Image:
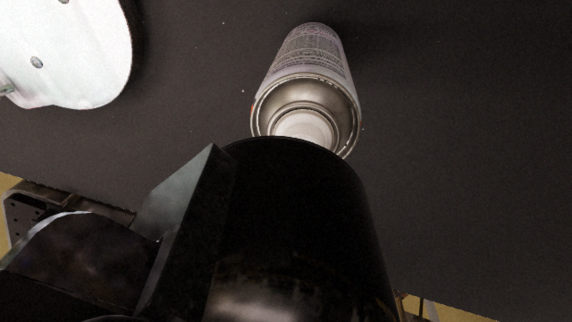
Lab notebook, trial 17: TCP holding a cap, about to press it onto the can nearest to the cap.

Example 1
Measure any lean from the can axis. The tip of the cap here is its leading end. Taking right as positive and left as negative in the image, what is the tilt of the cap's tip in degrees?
-3°
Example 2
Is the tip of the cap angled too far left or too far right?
Too far left
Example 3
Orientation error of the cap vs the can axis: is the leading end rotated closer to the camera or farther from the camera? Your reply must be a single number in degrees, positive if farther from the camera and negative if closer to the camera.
1
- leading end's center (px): [276, 215]
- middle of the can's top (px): [301, 154]
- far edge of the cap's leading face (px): [269, 273]
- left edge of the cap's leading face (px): [185, 206]
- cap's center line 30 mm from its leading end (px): [266, 317]
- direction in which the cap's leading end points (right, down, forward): [0.04, -0.54, 0.84]
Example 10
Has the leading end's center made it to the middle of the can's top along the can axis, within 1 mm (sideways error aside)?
no
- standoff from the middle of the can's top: 35.3 mm
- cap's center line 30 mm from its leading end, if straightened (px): [257, 317]
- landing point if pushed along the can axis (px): [287, 153]
